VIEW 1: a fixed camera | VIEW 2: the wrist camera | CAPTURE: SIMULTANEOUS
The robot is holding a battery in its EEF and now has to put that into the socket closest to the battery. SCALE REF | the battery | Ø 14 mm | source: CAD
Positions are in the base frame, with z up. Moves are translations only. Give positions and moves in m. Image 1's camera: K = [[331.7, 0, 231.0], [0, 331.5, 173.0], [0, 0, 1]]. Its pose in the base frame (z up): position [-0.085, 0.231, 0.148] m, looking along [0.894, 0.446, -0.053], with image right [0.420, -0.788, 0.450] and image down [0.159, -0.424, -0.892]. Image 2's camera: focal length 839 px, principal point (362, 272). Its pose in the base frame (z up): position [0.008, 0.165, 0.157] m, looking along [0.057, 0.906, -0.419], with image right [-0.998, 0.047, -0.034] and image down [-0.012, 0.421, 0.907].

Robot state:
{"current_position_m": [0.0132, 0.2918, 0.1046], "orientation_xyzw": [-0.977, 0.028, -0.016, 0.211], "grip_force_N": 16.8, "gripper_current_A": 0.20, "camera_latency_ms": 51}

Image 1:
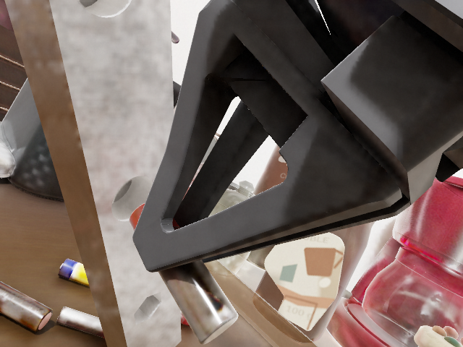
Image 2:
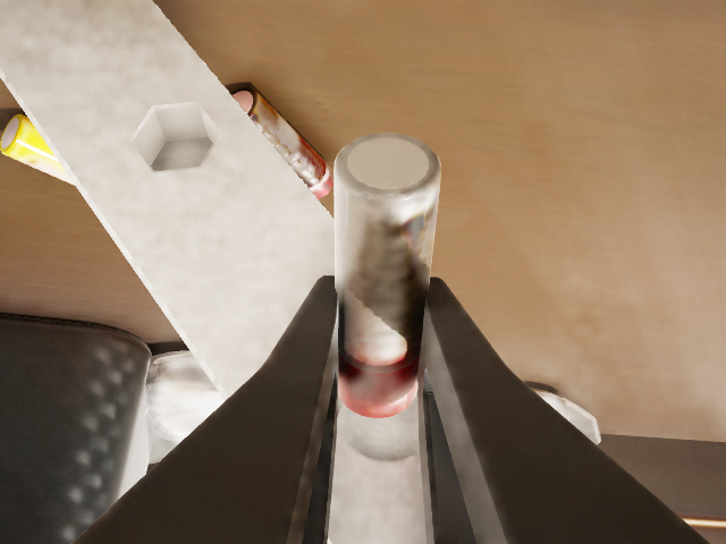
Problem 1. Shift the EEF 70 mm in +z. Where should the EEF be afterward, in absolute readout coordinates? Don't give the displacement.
[0.0132, 0.2918, 0.1746]
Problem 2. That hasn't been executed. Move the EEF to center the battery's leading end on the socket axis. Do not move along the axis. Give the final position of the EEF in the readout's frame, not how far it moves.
[0.0113, 0.2919, 0.1063]
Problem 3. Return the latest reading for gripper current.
0.20 A
